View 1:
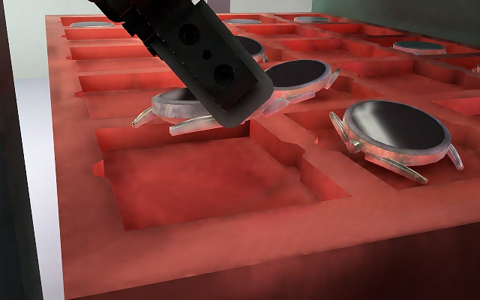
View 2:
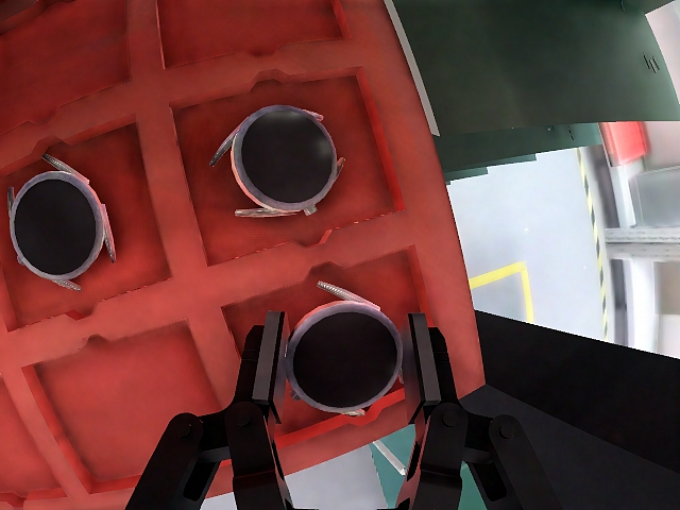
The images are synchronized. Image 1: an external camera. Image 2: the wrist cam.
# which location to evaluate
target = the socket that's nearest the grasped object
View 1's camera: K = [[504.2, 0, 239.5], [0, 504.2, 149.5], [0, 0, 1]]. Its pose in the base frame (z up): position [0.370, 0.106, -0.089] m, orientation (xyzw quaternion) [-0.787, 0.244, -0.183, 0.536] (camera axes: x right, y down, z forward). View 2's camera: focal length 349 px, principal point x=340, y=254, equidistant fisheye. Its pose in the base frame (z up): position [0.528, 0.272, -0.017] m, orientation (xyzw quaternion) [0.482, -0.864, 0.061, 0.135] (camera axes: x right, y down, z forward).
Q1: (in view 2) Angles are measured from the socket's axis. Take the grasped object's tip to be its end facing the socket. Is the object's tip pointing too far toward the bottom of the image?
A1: No
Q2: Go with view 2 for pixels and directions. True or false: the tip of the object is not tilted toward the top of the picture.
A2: False
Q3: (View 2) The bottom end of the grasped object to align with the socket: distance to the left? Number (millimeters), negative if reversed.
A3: -6.4
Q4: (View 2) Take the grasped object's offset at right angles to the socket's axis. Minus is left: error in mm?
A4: -6.4 mm
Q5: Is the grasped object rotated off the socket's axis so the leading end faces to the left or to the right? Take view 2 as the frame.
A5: Right
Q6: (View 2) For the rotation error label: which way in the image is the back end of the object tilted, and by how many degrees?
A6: Left, 6°
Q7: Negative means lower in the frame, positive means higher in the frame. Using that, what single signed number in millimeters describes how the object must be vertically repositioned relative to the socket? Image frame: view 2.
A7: -4.1 mm
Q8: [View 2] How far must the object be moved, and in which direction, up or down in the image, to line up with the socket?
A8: 4.1 mm down
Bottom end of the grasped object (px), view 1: x=215, y=118
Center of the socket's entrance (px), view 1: x=204, y=158
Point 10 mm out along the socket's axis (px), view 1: x=204, y=132
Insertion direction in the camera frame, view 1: [-0.03, 0.93, 0.36]
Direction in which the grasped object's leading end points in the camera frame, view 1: [0.07, 0.96, 0.25]
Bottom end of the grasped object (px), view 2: x=341, y=352
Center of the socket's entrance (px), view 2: x=346, y=350
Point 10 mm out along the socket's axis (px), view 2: x=353, y=357
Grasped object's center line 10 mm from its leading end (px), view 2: x=346, y=362
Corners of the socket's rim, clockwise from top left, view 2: x=216, y=296, x=413, y=235, x=446, y=386, x=279, y=456
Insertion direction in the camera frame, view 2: [-0.29, -0.03, 0.96]
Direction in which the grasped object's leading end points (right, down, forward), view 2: [-0.18, -0.12, 0.98]
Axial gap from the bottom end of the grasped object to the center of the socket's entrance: 13.5 mm
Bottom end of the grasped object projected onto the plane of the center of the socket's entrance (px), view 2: x=332, y=343
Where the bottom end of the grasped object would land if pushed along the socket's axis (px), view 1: x=214, y=151
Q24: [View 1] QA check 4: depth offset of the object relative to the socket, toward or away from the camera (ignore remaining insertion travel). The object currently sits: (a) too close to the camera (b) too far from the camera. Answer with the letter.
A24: b
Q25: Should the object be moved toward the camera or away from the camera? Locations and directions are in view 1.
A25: toward the camera
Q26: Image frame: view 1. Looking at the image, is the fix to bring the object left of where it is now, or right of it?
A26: The fix is to bring it left.
